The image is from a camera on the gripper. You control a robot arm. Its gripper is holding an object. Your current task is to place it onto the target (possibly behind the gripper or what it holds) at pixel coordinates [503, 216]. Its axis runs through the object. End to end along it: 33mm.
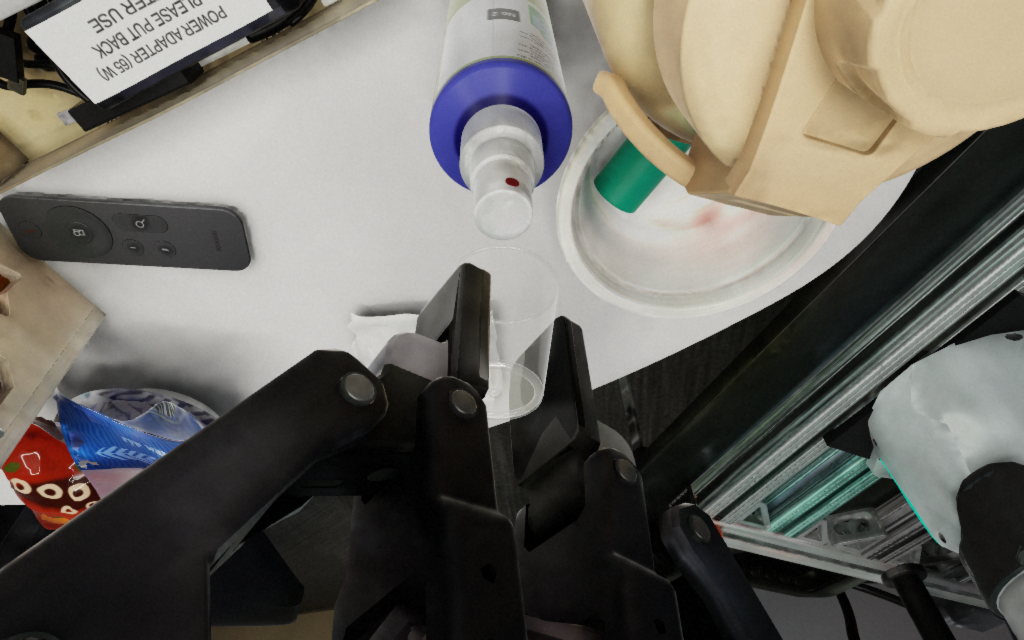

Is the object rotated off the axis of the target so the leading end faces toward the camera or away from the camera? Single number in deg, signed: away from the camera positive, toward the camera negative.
-6
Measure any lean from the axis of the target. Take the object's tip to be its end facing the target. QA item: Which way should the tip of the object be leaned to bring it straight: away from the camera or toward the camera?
The tip should be leaned 6° away from the camera.
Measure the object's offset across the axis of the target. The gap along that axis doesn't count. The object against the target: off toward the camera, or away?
toward the camera
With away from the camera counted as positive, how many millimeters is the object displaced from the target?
-2 mm
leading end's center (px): [504, 285]
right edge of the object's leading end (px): [559, 286]
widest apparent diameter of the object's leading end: 110 px
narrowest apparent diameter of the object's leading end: 78 px
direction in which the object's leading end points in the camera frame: [0.05, -0.74, 0.67]
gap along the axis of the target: 35 mm
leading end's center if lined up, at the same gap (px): [506, 291]
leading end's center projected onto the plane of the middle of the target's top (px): [501, 210]
